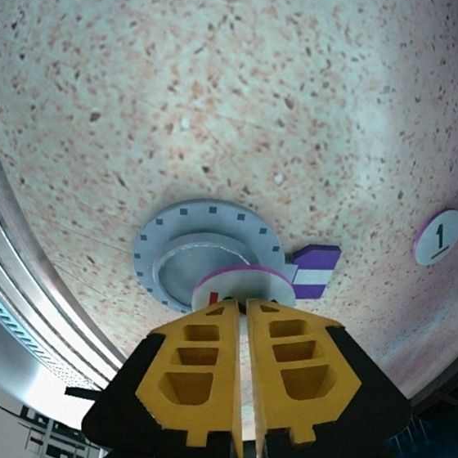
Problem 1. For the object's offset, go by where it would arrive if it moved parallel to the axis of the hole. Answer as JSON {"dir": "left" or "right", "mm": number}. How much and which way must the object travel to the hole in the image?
{"dir": "left", "mm": 15.2}
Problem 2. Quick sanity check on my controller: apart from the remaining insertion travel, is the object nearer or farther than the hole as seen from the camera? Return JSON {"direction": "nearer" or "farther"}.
{"direction": "nearer"}
